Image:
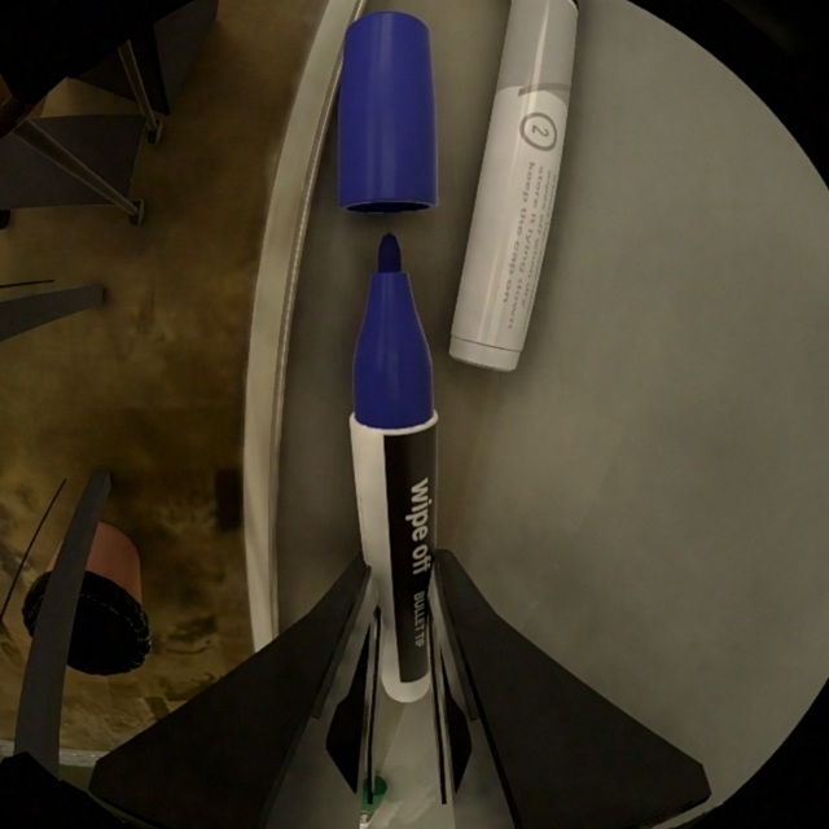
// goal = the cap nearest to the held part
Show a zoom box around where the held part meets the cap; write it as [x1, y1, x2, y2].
[260, 150, 510, 400]
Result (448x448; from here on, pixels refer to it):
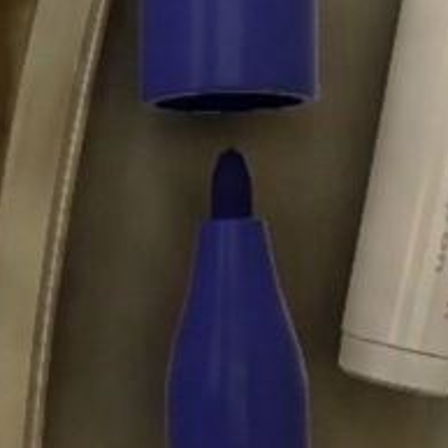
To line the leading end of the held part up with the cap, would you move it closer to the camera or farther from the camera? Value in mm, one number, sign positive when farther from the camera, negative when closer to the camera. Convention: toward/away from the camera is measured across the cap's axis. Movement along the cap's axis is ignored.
+1.8
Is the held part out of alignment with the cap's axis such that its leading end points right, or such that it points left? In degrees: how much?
0 degrees
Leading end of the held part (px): (230, 146)
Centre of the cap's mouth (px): (228, 102)
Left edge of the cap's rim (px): (153, 105)
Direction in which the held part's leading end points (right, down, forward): [-0.01, -0.93, -0.37]
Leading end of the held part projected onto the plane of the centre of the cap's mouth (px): (229, 99)
